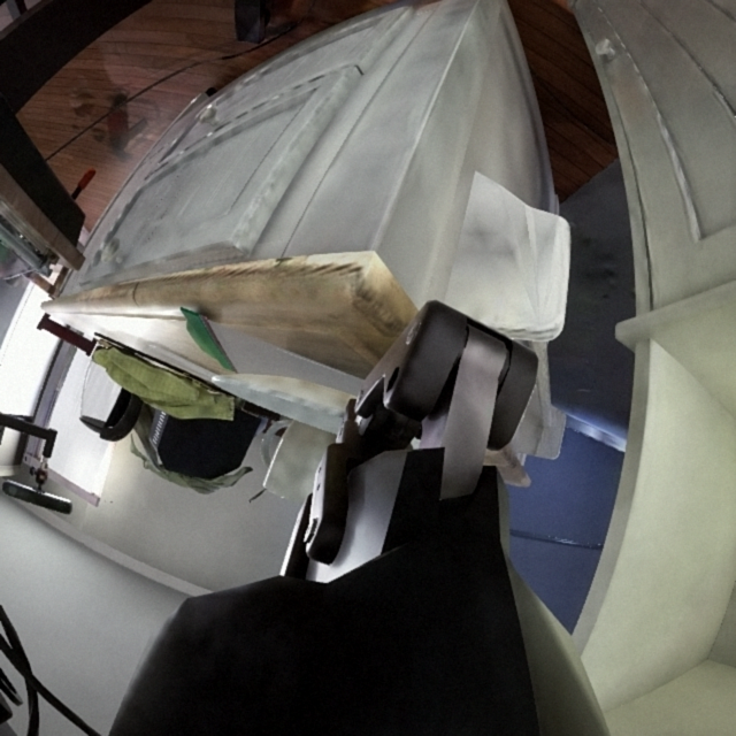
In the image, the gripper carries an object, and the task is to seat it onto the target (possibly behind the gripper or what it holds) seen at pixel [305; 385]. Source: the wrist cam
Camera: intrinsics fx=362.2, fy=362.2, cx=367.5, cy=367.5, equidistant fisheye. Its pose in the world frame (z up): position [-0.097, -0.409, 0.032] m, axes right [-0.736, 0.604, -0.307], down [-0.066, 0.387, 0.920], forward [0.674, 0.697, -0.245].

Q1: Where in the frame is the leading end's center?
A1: [341, 402]
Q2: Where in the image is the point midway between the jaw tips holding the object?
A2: [364, 416]
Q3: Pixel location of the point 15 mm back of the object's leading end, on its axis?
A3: [334, 423]
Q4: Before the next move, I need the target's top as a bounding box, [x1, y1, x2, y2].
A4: [161, 301, 475, 427]
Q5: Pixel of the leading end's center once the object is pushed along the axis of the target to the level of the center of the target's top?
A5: [343, 397]
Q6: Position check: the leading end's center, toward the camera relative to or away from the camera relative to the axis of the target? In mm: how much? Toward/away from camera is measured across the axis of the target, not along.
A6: Hard to tell from this view: probably between 19.0 mm toward and 3.0 mm away. I'd look again from closer, or from another side.
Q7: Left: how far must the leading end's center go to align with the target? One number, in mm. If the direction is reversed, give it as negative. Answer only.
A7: 26.9
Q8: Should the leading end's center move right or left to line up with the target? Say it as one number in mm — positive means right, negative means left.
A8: -26.9
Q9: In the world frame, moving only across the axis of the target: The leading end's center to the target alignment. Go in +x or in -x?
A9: +x
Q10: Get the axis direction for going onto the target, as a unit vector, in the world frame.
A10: [0.00, 0.00, -1.00]
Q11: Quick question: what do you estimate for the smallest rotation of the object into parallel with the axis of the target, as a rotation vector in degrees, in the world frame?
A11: [0, 0, 0]
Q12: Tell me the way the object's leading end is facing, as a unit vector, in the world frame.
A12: [0.01, -0.01, -1.00]
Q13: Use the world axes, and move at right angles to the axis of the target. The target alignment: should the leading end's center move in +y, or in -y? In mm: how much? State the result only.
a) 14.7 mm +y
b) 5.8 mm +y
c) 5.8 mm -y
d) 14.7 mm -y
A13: d
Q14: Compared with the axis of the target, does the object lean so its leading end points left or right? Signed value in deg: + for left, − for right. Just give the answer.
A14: 0.5
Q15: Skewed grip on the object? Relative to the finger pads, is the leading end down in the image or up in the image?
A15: up
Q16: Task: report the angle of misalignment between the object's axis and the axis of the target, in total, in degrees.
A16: 0.6°
